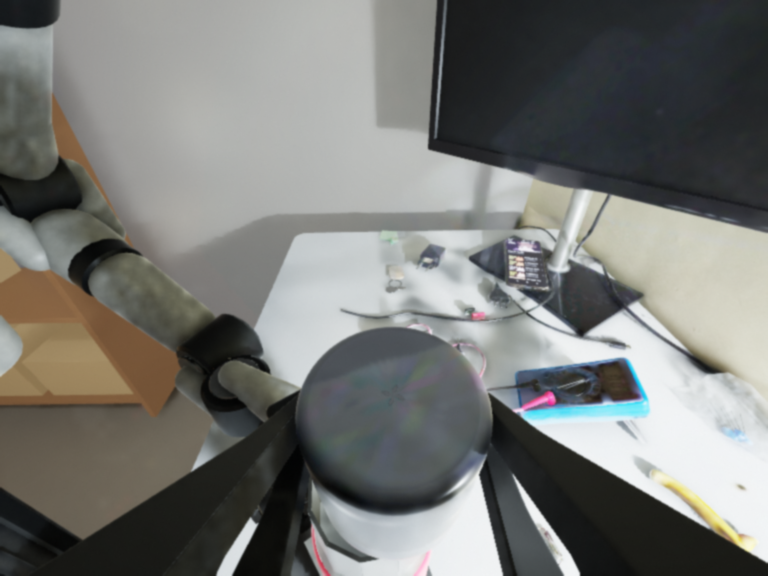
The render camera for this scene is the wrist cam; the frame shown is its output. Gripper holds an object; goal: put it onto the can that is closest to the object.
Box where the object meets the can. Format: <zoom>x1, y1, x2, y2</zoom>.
<zoom>240, 226, 590, 576</zoom>
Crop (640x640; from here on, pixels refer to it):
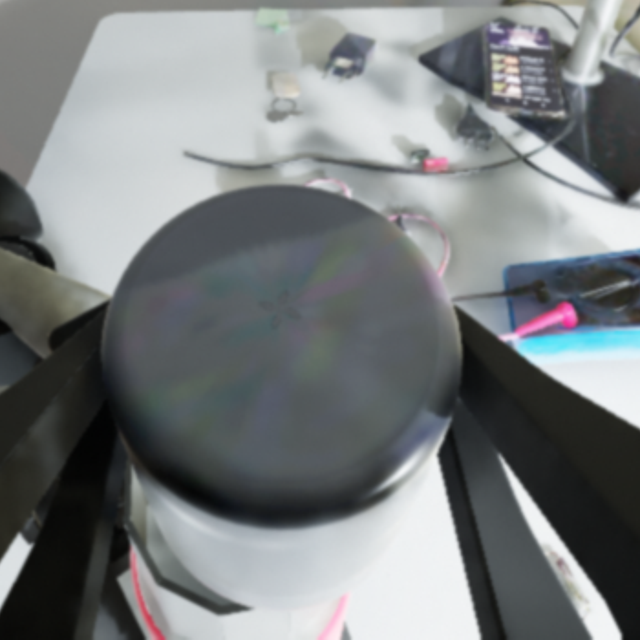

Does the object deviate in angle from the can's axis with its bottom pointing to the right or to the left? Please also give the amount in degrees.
0 degrees

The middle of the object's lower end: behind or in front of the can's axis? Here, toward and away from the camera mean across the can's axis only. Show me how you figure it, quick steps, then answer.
Bottom at [279, 440], can at [239, 467]
Gap along the axis ≈ 5.4 mm
Pushed straight on, it lands at [279, 452]
Its miss has a component of 12.5 px away from the viewer
Scale that way ≈ 5.14 px/mm
Offset = 12.5 / 5.14 = 2.4 mm
Answer: Behind

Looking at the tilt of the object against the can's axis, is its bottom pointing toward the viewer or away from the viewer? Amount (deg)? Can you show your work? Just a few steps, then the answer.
Bottom at [279, 440]
50 mm back along its center line: [280, 310]
If it were straight, that would be at [280, 281]
The difference has a component of 28.7 px toward the viewer
At about 5.59 px/mm, that's 28.7 / 5.59 = 5.1 mm
Its top leans asin(5.1 / 50) = 6° that way, so its bottom points away from the viewer
Answer: 6 degrees away

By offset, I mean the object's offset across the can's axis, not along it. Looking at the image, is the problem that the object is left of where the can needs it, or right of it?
It's right of it.

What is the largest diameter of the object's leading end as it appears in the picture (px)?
294

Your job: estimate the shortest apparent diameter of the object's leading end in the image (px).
268

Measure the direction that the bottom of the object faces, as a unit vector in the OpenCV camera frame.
[0.02, 0.74, 0.67]
